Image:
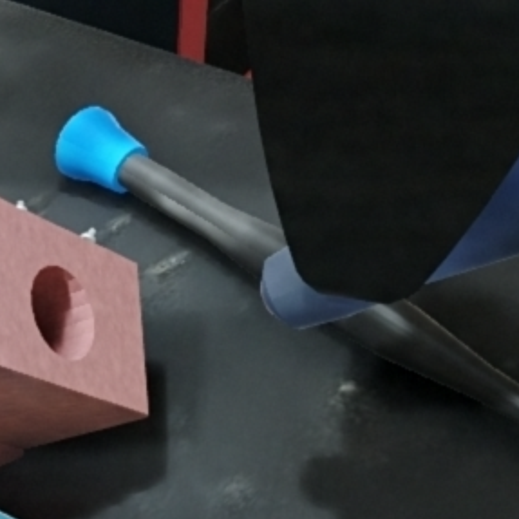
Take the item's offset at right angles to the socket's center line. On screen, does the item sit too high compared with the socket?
No

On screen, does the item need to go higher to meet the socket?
Yes

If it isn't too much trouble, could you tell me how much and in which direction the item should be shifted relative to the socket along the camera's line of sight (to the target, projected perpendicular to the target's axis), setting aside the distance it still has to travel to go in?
5.4 mm toward the camera

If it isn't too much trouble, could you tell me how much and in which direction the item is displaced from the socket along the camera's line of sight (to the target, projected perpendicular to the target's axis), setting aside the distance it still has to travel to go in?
5.4 mm away from the camera

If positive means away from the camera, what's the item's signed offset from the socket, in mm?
+5.4 mm

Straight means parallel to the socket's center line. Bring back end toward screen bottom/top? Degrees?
Toward screen bottom, 5°

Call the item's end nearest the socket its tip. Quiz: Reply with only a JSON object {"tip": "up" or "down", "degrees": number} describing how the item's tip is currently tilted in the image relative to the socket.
{"tip": "down", "degrees": 5}

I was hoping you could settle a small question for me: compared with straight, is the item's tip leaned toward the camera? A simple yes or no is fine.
Yes

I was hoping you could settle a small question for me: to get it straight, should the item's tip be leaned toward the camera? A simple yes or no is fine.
No
